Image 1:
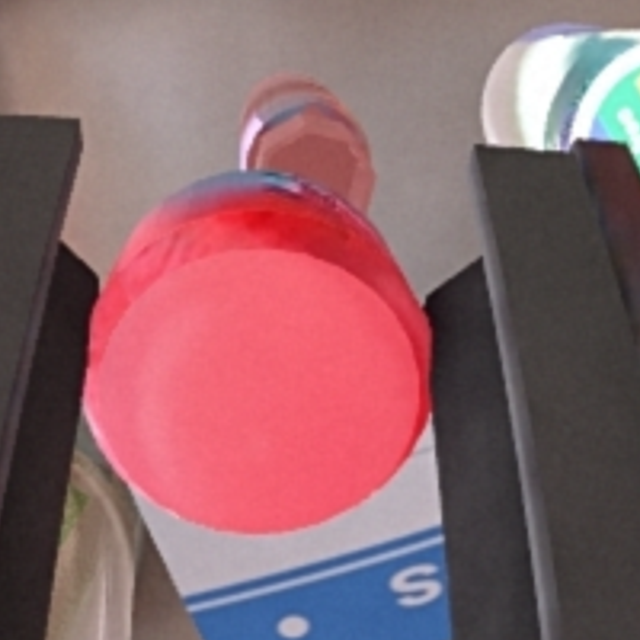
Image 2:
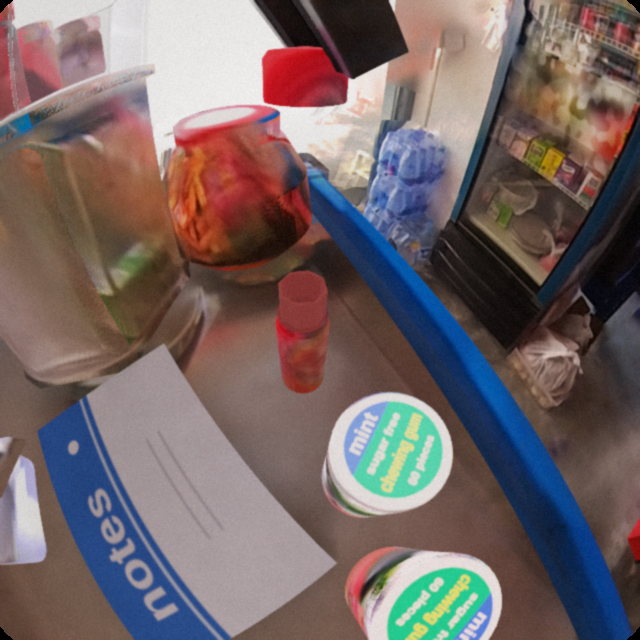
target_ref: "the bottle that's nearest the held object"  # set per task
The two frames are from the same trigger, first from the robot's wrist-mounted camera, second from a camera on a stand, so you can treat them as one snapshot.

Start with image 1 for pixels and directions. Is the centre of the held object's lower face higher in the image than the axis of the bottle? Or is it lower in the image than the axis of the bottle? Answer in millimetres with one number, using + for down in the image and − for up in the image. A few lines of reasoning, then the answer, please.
Leading end at (256,313), bottle at (315,186)
Gap along the axis ≈ 81.0 mm
Pushed straight on, it lands at (249,161)
Its miss has a component of 25.2 px up in the image
Scale that way ≈ 5.17 px/mm
Offset = 25.2 / 5.17 = 4.9 mm
Answer: -4.9

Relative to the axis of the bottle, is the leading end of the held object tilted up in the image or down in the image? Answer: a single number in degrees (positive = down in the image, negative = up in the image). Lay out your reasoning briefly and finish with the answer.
Leading end at (256,313)
20 mm back along its center line: (258,407)
If it were straight, that would be at (260,405)
The difference has a component of 1.4 px down in the image
At about 11.62 px/mm, that's 1.4 / 11.62 = 0.1 mm
Its tail end leans asin(0.1 / 20) = 0° that way
Answer: 0
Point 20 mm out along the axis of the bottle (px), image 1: (325,211)
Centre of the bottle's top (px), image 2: (302,287)
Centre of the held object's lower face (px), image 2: (305,100)
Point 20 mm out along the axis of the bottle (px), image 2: (302,253)
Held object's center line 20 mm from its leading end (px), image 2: (306,47)
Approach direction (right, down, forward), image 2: [-0.05, 0.62, 0.78]
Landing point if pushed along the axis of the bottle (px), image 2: (302,267)
